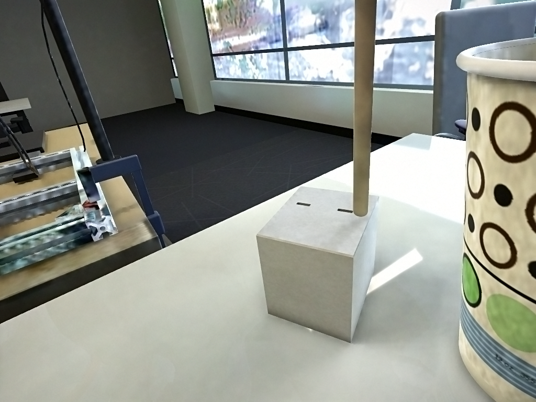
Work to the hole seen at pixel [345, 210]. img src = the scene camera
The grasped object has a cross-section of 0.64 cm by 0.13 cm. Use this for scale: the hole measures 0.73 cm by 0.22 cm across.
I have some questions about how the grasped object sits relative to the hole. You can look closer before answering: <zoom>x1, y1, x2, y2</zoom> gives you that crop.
<zoom>310, 140, 420, 250</zoom>
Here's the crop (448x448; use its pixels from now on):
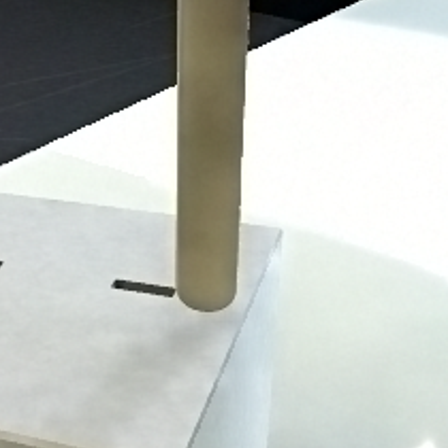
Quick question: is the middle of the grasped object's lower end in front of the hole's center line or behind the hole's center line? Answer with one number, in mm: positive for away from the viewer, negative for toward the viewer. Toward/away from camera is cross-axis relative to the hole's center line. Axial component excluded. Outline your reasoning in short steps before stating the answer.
Bottom at (205, 309), hole at (143, 288)
Gap along the axis ≈ 1.2 mm
Pushed straight in, it lands at (205, 318)
Its miss has a component of 28.0 px toward the viewer
Scale that way ≈ 4.57 px/mm
Offset = 28.0 / 4.57 = 6.1 mm
Final answer: -6.1
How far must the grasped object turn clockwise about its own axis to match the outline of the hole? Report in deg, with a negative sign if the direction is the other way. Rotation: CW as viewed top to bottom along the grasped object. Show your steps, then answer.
Across its bottom, its midline runs from (179, 307) to (231, 311)
Matched to the hole, that would run from (180, 305) to (231, 313)
So it's rolled about 10° anticlockwise
Final answer: 10
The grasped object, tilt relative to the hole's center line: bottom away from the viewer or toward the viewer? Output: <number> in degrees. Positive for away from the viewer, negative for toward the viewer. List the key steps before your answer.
If it were straight, the grasped object would be seen about 58° from end-on
It's seen about 54° from end-on
Its top leans 58 - 54 = 4° toward the viewer, so its bottom points away from the viewer
Final answer: 4
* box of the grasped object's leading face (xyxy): [179, 304, 231, 314]
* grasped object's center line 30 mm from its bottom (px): (211, 61)
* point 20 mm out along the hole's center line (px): (145, 130)
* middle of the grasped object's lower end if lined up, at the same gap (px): (143, 279)
